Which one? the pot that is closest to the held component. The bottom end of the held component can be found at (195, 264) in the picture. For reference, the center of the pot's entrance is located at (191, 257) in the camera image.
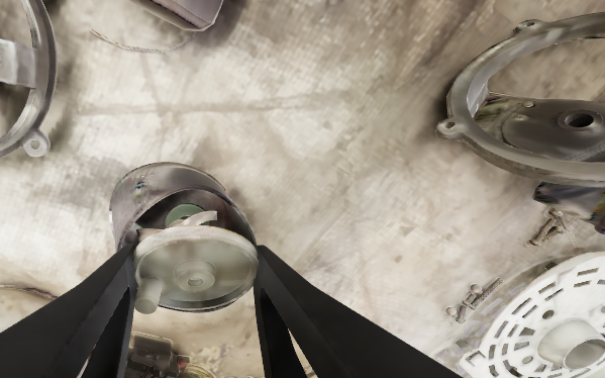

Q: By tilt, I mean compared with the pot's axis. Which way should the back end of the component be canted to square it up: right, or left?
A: It should be canted right.
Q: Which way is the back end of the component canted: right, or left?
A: It's canted left.
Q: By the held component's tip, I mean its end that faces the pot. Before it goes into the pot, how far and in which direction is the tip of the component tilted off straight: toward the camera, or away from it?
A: 18° toward the camera
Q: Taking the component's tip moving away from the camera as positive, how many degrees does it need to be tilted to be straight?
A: 18°
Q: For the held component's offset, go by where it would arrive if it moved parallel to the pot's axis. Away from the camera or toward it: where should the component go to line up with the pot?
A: Away from it
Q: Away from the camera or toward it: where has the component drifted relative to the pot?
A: Toward it
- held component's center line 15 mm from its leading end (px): (196, 301)
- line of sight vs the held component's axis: 53°
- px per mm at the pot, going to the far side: 1.7
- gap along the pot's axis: 40.1 mm
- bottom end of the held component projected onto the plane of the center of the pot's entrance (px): (191, 214)
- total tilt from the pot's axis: 18°
